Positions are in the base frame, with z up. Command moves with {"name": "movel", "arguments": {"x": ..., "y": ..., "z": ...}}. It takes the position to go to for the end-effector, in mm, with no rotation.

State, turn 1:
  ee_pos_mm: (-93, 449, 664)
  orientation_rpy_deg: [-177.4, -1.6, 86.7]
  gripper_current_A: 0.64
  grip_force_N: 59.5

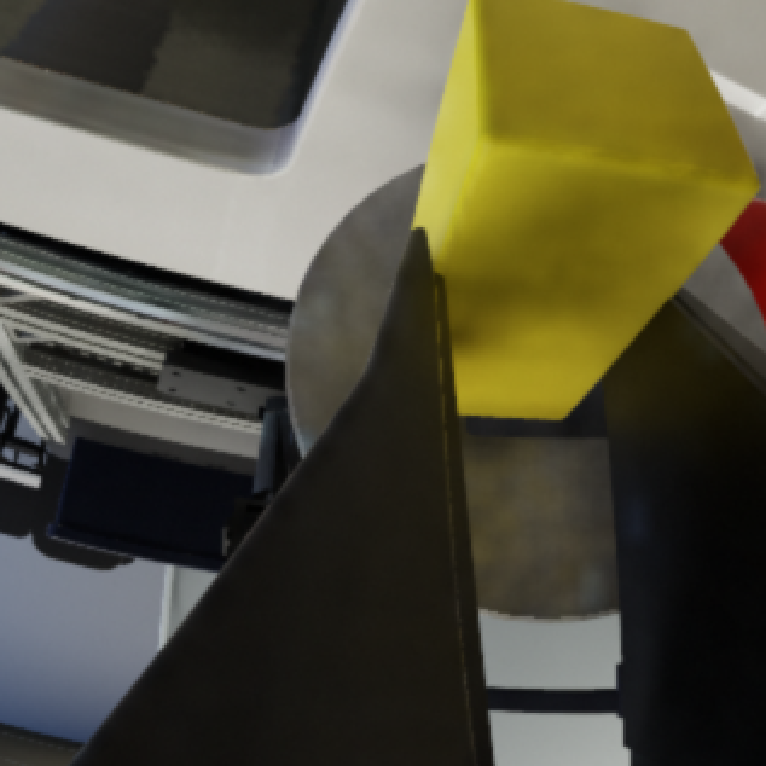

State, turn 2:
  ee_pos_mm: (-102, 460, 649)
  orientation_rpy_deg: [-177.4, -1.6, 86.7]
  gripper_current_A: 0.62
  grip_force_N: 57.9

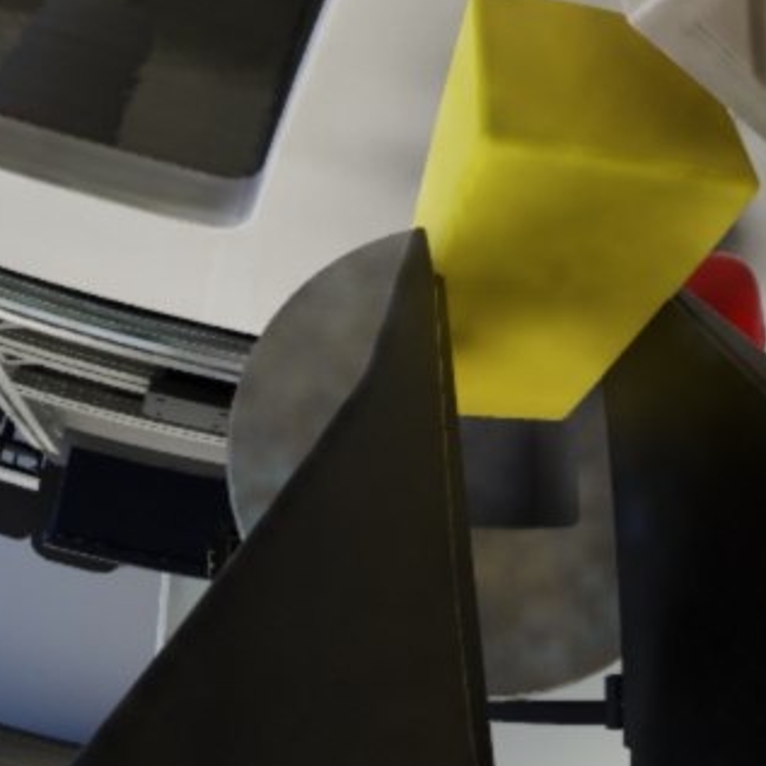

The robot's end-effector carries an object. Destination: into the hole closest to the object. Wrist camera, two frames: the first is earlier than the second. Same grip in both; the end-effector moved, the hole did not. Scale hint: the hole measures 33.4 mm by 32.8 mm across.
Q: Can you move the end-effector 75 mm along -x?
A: {"name": "movel", "arguments": {"x": -177, "y": 460, "z": 649}}
